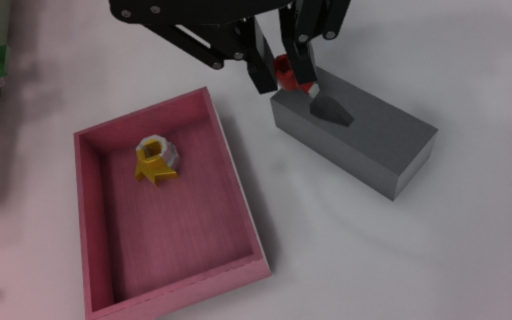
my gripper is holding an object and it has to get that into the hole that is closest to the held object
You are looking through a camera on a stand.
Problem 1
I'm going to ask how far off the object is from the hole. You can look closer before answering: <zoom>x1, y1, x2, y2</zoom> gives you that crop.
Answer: <zoom>230, 20, 410, 200</zoom>
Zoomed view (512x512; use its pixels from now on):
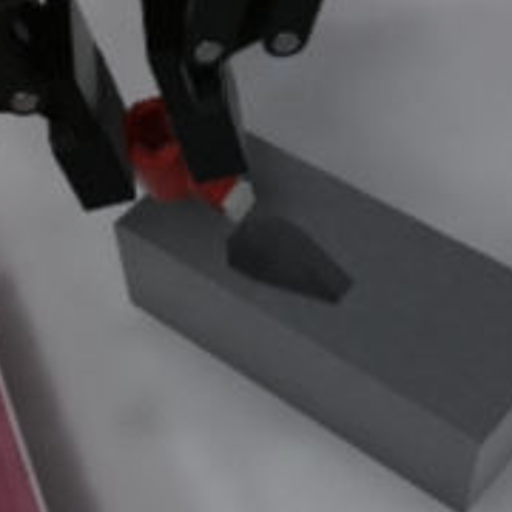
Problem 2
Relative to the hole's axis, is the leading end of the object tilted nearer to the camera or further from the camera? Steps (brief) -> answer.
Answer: If it were straight, the object would be seen about 43° from end-on
It's seen about 27° from end-on
Its rear end leans 43 - 27 = 16° nearer to the camera, so its leading end points further from the camera
Final answer: Further
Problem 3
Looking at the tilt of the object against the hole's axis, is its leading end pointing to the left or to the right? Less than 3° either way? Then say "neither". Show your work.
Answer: Leading end at (195, 181)
10 mm back along its center line: (182, 156)
If it were straight, that would be at (190, 139)
The difference has a component of 8.3 px to the left
At about 6.26 px/mm, that's 8.3 / 6.26 = 1.3 mm
Its rear end leans asin(1.3 / 10) = 7° that way, so its leading end points to the right
Final answer: Right
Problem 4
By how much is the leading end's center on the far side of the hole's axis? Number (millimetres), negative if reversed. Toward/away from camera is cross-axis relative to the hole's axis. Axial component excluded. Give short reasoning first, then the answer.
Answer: Leading end at (195, 181), hole at (289, 261)
Gap along the axis ≈ 9.1 mm
Pushed straight in, it lands at (200, 217)
Its miss has a component of 52.6 px further from the camera
Scale that way ≈ 4.54 px/mm
Offset = 52.6 / 4.54 = 11.6 mm
Final answer: 11.6
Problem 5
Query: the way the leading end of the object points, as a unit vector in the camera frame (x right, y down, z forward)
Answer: [0.30, 0.24, 0.92]
